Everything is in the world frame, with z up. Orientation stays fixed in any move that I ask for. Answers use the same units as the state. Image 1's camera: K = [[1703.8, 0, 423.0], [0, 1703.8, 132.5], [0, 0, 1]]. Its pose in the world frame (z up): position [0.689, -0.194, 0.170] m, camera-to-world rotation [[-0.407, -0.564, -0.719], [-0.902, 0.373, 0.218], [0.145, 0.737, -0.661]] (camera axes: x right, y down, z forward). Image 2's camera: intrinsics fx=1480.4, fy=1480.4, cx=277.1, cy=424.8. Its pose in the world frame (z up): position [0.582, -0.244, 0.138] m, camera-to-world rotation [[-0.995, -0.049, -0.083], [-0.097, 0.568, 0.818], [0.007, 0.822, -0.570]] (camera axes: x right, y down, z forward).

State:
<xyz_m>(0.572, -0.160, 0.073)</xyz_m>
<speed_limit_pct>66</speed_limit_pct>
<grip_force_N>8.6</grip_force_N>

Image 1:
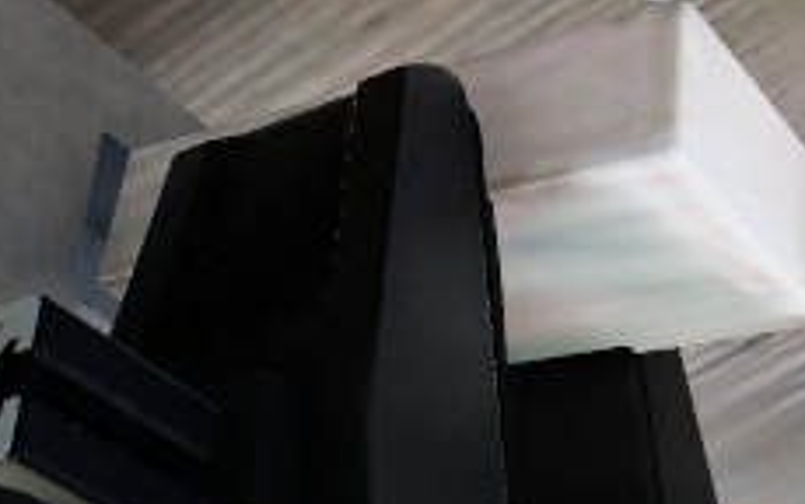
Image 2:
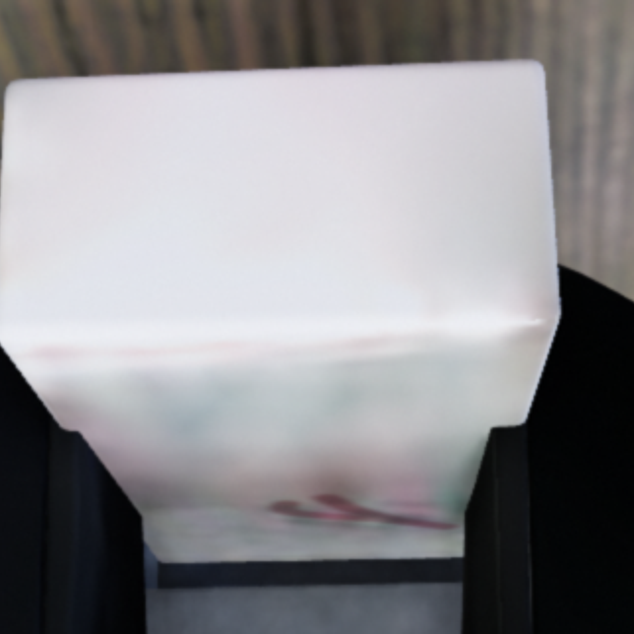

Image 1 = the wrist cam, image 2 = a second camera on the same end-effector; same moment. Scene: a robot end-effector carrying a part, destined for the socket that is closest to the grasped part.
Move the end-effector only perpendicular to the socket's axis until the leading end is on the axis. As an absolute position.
(0.572, -0.160, 0.073)
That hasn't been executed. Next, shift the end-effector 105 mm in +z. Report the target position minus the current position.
(0.000, 0.000, 0.105)
